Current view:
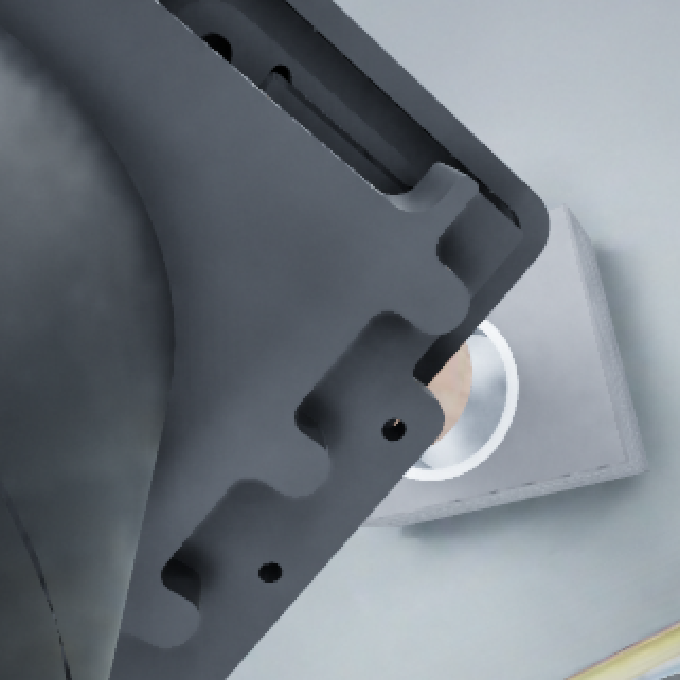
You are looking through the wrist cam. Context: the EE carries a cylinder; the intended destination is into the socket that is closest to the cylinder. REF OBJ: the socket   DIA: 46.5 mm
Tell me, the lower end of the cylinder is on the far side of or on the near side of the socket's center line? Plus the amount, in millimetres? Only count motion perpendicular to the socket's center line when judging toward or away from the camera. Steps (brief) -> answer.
Leading end at (399, 378), socket at (432, 391)
Gap along the axis ≈ 17.9 mm
Pushed straight in, it lands at (424, 389)
Its miss has a component of 7.8 px to the far side
Scale that way ≈ 3.05 px/mm
Offset = 7.8 / 3.05 = 2.6 mm
Answer: far side, 2.6 mm
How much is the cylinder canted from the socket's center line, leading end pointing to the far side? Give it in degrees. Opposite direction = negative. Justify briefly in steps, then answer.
If it were straight, the cylinder would be seen about 27° from end-on
It's seen about 28° from end-on
Its tail end leans 28 - 27 = 1° to the far side, so its leading end points to the near side
Answer: -1
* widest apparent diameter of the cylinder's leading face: 157 px
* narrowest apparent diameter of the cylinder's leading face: 138 px
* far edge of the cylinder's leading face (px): (337, 353)
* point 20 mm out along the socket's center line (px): (403, 379)
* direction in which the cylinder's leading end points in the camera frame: [0.41, 0.19, 0.89]
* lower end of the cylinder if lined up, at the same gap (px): (407, 381)
